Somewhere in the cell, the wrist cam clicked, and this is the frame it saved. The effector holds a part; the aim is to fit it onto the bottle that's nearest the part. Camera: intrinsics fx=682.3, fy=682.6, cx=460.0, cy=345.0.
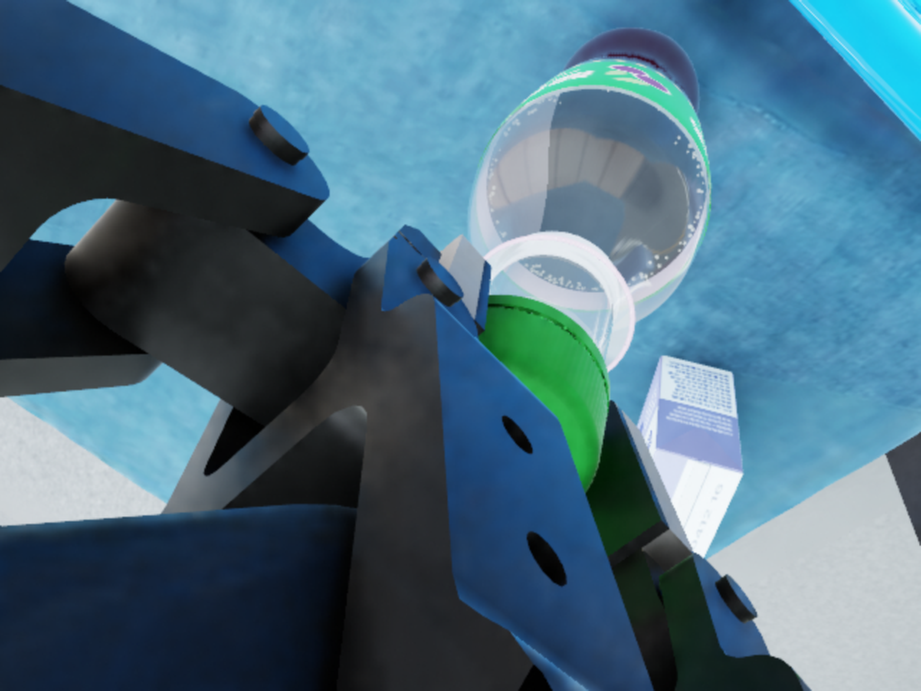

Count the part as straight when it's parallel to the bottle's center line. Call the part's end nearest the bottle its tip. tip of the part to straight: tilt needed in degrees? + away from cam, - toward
-2°
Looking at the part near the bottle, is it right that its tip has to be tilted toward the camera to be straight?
Yes
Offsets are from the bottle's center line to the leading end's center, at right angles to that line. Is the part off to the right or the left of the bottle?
It's off to the left.
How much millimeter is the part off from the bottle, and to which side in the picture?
2 mm to the left
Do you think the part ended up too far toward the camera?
Yes
